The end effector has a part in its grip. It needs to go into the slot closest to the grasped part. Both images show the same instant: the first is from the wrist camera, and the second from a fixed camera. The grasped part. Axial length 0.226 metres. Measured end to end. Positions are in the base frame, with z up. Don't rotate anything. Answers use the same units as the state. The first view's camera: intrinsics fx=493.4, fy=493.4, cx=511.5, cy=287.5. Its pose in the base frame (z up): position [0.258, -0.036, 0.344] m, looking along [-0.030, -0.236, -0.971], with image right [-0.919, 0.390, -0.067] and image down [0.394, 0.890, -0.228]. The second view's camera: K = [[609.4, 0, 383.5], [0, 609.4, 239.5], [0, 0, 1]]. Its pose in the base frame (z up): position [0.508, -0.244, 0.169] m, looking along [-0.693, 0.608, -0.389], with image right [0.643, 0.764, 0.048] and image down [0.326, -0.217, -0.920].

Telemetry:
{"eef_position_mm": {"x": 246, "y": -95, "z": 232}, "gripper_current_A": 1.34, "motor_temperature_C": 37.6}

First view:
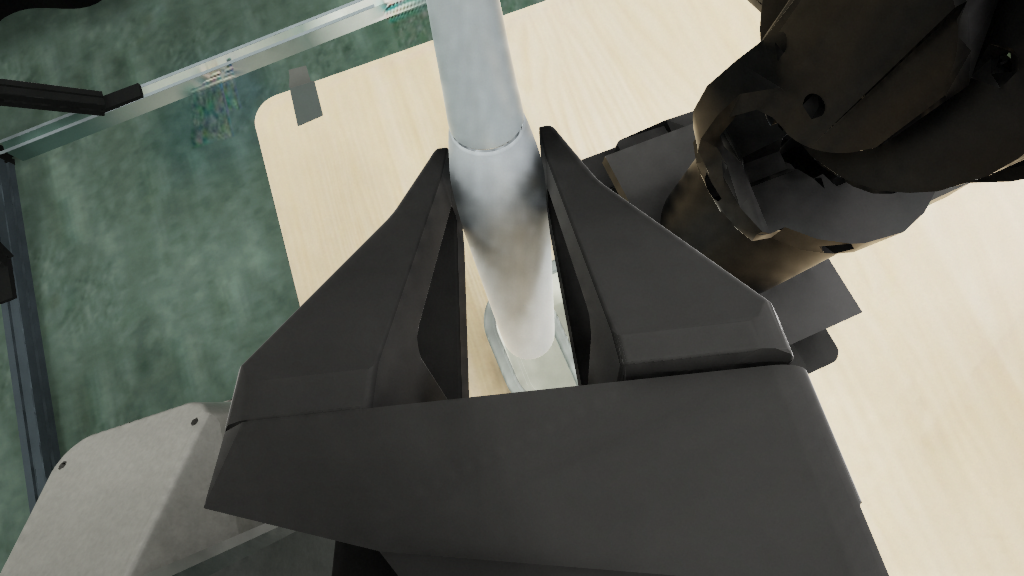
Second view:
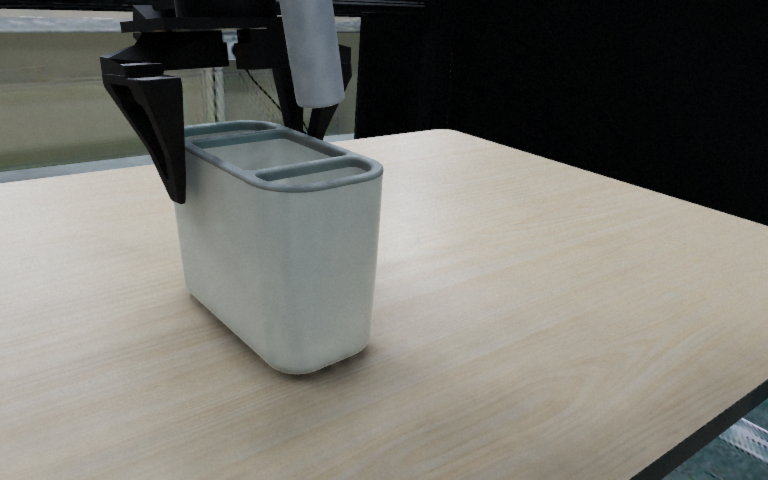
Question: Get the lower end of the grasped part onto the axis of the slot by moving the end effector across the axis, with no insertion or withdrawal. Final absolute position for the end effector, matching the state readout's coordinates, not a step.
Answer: {"x": 246, "y": -95, "z": 232}
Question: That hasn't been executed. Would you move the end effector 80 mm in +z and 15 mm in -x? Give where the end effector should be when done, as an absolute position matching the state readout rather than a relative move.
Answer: {"x": 231, "y": -95, "z": 312}
